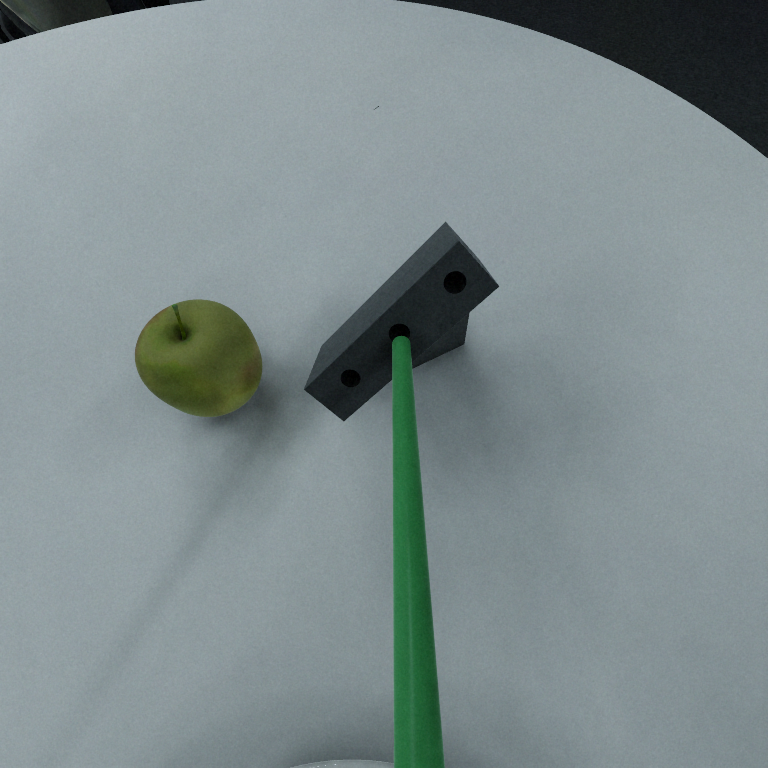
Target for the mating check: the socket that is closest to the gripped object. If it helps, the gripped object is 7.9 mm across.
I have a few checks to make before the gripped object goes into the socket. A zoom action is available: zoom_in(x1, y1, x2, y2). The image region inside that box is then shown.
zoom_in(360, 290, 460, 390)
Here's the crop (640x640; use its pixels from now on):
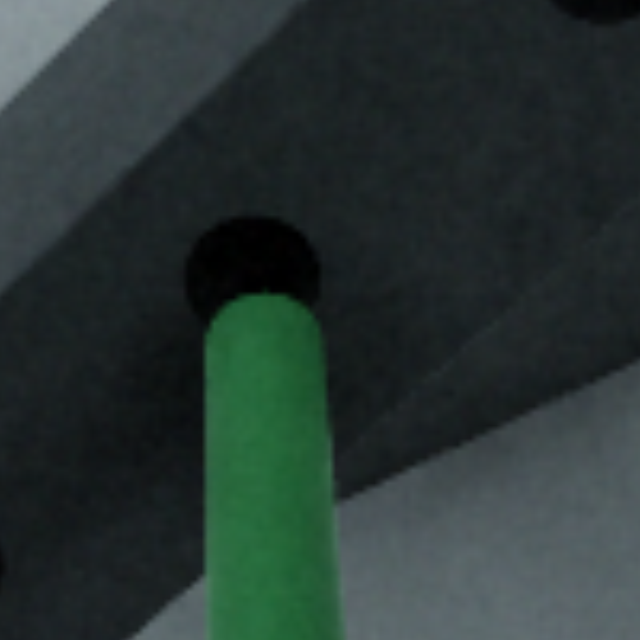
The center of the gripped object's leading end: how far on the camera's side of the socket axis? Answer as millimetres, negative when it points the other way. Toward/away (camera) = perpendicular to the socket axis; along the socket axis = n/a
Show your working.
Leading end at (263, 345), socket at (252, 279)
Gap along the axis ≈ 5.2 mm
Pushed straight in, it lands at (263, 315)
Its miss has a component of 36.3 px away from the camera
Scale that way ≈ 13.49 px/mm
Offset = 36.3 / 13.49 = 2.7 mm
Final answer: -2.7
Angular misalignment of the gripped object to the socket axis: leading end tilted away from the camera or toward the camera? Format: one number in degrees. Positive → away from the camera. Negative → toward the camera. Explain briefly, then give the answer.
If it were straight, the gripped object would be seen about 24° from end-on
It's seen about 28° from end-on
Its back end leans 28 - 24 = 4° away from the camera, so its leading end points toward the camera
Final answer: -4
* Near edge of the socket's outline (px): (251, 214)
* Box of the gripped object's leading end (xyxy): [205, 293, 322, 396]
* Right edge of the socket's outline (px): (320, 278)
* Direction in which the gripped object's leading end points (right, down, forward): [0.01, -0.55, 0.83]
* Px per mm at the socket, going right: 14.6
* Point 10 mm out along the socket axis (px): (252, 337)
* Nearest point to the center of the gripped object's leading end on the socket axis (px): (252, 308)
